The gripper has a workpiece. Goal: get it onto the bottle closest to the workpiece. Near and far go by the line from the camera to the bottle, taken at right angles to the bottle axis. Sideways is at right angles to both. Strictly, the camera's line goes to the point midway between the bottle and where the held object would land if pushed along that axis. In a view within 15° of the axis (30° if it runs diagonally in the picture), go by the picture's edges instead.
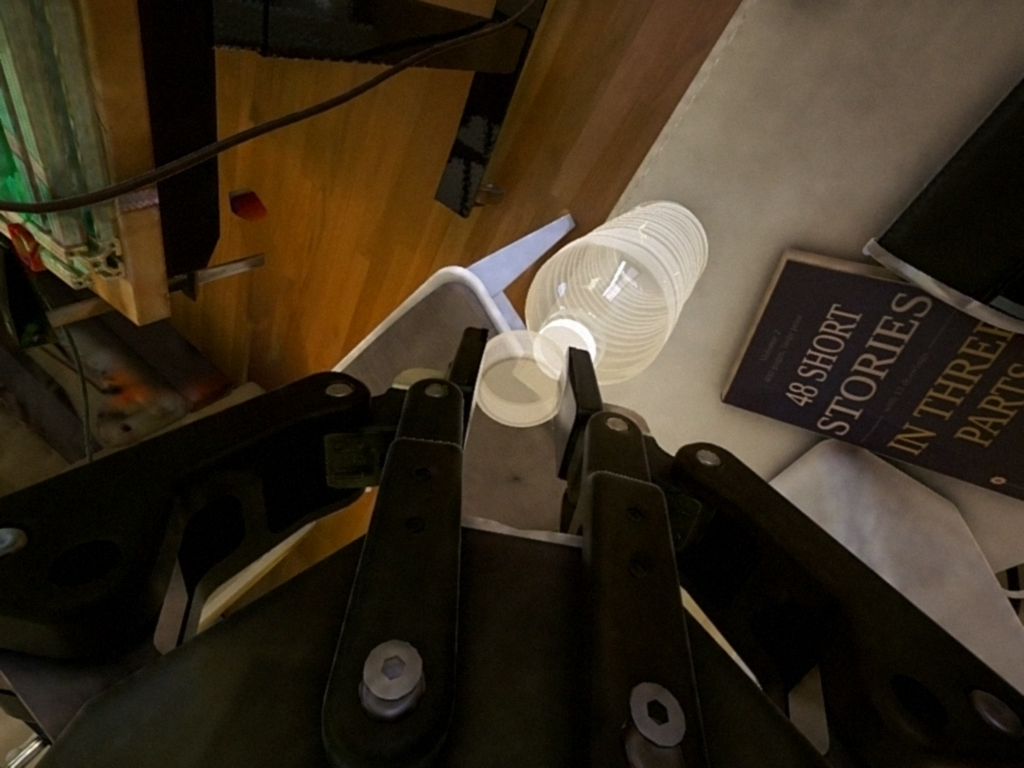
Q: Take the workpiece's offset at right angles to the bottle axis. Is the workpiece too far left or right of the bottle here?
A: left
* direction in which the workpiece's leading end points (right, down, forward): [0.07, -0.58, 0.81]

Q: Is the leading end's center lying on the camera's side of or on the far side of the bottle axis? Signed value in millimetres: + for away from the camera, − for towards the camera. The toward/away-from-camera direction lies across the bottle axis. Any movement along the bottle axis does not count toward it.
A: -4

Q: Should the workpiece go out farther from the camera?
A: Yes
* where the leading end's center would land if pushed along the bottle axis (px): (555, 336)
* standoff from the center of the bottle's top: 28 mm
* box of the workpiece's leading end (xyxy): [475, 329, 567, 406]
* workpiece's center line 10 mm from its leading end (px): (519, 389)
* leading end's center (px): (521, 370)
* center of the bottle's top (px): (560, 354)

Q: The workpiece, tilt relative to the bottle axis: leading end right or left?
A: left

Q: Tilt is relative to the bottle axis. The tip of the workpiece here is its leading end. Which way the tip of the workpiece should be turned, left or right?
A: It should be turned to the right.
